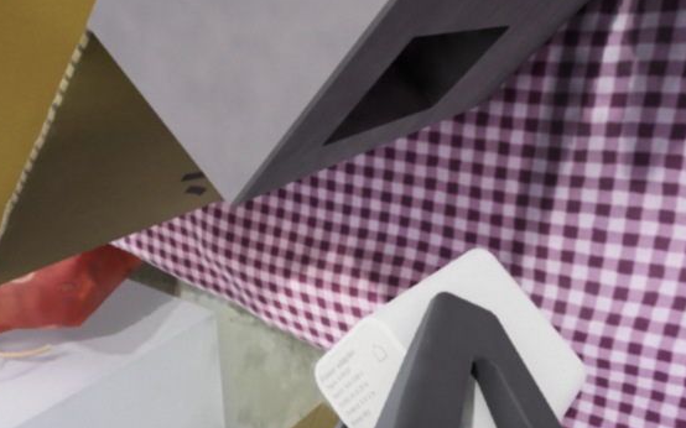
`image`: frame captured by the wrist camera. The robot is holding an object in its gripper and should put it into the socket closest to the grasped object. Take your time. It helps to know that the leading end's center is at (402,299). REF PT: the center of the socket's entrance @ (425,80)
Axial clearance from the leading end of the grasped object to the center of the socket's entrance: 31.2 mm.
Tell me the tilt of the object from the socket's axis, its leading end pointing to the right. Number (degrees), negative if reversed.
0
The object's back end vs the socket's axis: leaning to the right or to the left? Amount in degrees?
0°
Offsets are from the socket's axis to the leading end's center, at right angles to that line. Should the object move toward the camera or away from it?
toward
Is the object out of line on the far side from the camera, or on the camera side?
On the far side from the camera, 16.3 mm.
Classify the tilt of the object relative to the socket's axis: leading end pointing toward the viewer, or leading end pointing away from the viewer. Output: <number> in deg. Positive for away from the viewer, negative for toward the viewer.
7
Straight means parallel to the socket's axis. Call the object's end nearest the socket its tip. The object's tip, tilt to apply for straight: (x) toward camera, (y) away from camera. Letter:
x
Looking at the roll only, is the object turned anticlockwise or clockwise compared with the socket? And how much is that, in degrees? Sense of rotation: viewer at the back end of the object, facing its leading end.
Anticlockwise, 1°
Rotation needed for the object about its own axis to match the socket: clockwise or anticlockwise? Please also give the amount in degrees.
Clockwise, 1°
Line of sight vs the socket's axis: 76°
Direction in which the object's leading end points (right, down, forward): [-0.62, -0.76, 0.20]
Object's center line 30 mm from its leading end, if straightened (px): (488,407)
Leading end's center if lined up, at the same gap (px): (527,200)
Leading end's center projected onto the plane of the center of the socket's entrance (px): (315,192)
